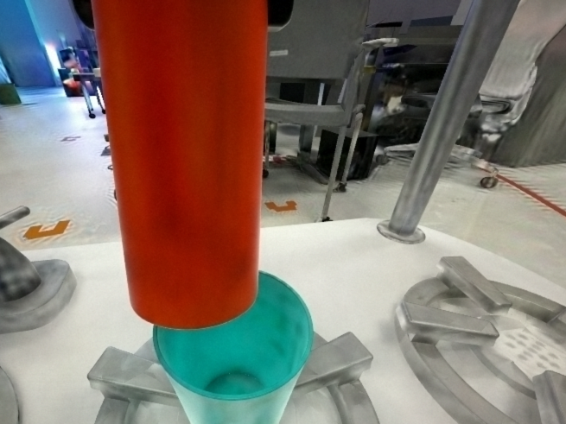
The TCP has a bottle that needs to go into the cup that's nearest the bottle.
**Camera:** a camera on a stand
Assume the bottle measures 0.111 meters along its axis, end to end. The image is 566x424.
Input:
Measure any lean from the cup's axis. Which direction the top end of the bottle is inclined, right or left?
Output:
It is inclined to the right.

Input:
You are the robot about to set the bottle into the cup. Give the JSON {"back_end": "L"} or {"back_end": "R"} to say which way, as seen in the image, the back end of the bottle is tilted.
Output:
{"back_end": "R"}

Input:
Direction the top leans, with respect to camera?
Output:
Away from the camera.

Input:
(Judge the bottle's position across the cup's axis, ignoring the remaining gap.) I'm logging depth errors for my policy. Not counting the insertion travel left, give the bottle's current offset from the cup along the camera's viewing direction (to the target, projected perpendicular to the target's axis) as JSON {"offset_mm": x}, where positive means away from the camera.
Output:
{"offset_mm": 2.4}

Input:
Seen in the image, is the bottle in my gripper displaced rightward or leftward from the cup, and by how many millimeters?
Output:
Leftward, 10.6 mm

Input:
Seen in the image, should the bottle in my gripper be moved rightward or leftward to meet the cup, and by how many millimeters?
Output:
Rightward, 10.6 mm
